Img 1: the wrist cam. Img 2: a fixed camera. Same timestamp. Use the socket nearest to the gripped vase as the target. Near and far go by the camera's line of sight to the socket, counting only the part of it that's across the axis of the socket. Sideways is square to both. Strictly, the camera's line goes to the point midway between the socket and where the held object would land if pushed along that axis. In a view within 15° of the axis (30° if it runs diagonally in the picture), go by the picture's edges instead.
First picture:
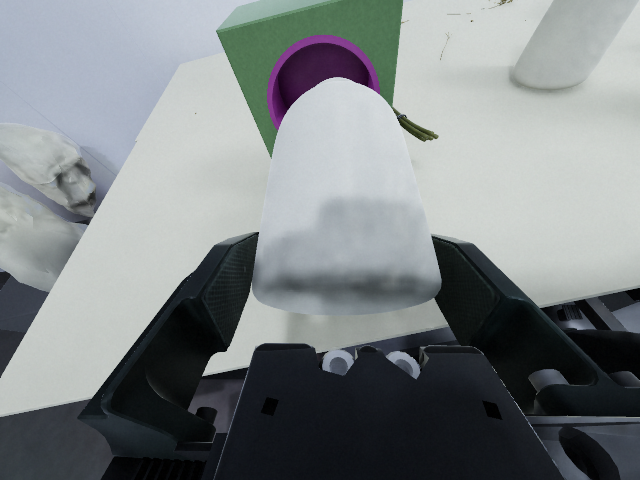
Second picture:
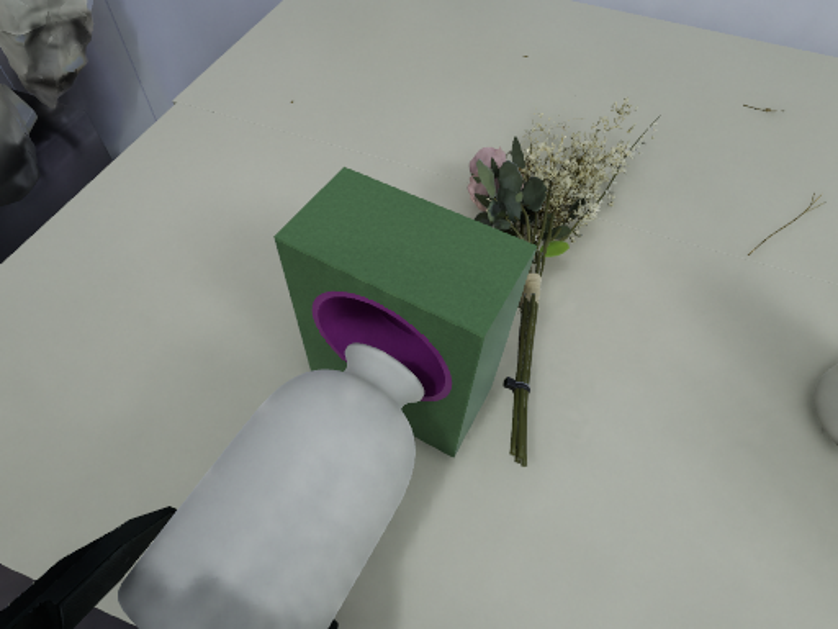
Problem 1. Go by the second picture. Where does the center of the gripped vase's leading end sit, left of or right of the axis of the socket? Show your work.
Leading end at [385, 371], socket at [379, 350]
Gap along the axis ≈ 9.2 mm
Pushed straight in, it lands at [394, 358]
Its miss has a component of 16.8 px right
Scale that way ≈ 1.92 px/mm
Offset = 16.8 / 1.92 = 8.8 mm
So: Right
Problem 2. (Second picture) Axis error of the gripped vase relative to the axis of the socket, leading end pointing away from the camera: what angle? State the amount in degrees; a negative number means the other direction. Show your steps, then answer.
If it were straight, the gripped vase would be seen about 66° from end-on
It's seen about 71° from end-on
Its back end leans 71 - 66 = 5° away from the camera, so its leading end points towards the camera
So: -5
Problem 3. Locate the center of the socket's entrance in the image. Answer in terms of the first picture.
[323, 108]
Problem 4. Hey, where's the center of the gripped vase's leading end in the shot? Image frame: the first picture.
[335, 112]
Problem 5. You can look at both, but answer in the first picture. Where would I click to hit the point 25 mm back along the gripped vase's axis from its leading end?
[336, 134]
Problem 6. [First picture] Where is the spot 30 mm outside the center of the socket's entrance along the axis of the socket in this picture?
[323, 130]
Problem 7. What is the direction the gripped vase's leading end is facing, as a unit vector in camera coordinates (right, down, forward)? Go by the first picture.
[0.01, -0.88, 0.47]
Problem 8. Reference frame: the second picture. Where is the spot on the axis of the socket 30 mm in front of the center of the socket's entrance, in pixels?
[347, 395]
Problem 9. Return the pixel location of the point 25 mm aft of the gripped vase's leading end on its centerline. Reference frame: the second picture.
[358, 411]
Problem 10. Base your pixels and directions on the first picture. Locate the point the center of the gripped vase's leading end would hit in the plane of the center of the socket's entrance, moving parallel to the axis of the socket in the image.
[335, 106]
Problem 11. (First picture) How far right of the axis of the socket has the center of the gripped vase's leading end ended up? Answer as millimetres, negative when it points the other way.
+9.1
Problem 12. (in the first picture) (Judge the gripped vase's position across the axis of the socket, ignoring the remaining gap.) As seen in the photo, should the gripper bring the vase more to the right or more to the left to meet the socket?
It should bring it more to the left.
